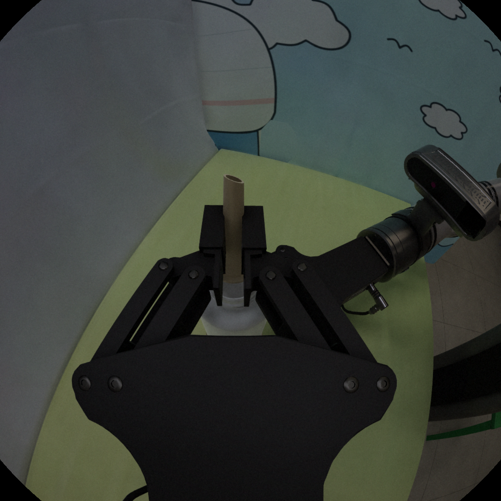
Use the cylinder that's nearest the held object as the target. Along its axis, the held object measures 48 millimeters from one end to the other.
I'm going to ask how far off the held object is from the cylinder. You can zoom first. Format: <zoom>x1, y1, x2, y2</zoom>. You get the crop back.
<zoom>180, 160, 390, 370</zoom>
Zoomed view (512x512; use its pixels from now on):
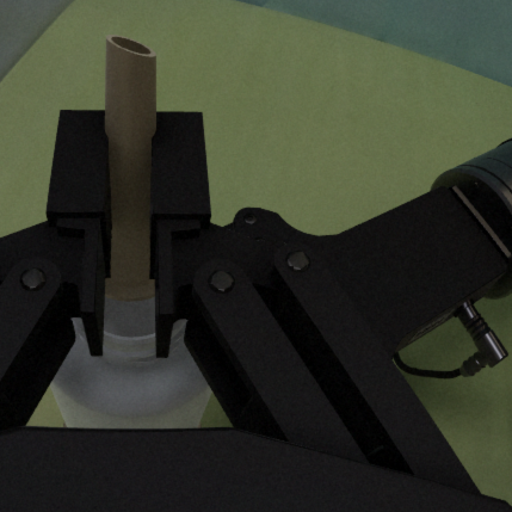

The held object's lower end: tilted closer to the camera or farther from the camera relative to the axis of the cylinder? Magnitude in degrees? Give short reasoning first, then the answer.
If it were straight, the held object would be seen about 33° from end-on
It's seen about 36° from end-on
Its upper end leans 36 - 33 = 3° farther from the camera, so its lower end points closer to the camera
Answer: 3° closer

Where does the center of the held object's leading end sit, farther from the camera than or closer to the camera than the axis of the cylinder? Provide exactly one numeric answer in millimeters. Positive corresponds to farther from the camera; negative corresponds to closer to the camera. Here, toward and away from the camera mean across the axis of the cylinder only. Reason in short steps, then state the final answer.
Lower end at (130, 253), cylinder at (131, 285)
Gap along the axis ≈ 1.2 mm
Pushed straight on, it lands at (130, 256)
Its miss has a component of 29.2 px farther from the camera
Scale that way ≈ 4.47 px/mm
Offset = 29.2 / 4.47 = 6.5 mm
Answer: 6.5

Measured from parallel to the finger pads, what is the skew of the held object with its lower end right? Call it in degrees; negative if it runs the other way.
-1

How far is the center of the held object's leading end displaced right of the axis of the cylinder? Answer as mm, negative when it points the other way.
-0.3

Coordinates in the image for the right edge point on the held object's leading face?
(186, 253)

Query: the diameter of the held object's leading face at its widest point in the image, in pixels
112

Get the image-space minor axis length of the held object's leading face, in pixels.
91

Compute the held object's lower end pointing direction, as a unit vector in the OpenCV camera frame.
[-0.06, 0.63, 0.78]

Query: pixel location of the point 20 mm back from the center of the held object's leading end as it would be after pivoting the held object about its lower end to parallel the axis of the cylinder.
(130, 185)
